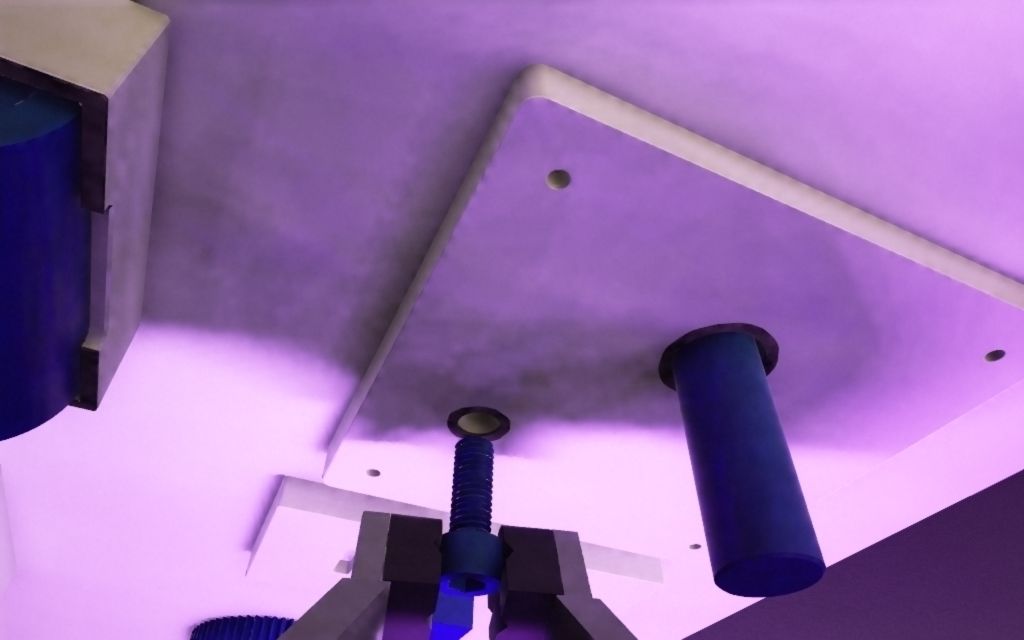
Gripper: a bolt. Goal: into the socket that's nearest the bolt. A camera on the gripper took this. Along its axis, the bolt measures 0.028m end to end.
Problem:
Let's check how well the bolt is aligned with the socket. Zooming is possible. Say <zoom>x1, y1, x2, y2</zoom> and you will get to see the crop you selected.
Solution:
<zoom>380, 380, 590, 590</zoom>
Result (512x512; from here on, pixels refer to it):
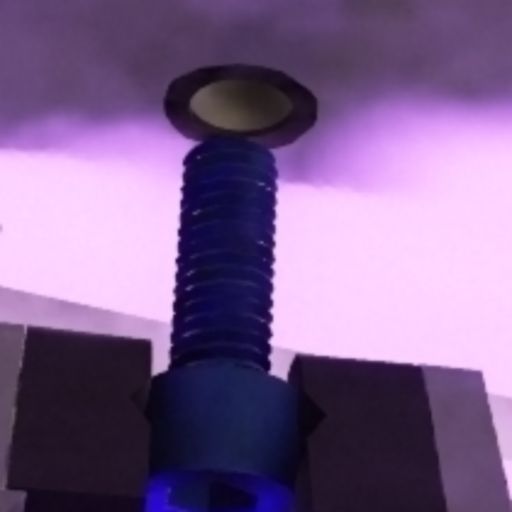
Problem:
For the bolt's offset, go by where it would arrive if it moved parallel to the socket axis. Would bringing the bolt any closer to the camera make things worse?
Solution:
No
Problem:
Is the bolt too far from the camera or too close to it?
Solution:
Too far from the camera, by 2 mm.
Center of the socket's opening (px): (240, 109)
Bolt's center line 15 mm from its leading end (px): (221, 332)
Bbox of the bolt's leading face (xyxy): [183, 137, 278, 185]
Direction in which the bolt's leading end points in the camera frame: [0.01, -0.76, 0.65]
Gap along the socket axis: 4 mm
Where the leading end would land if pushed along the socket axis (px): (233, 119)
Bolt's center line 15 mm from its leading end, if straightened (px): (222, 328)
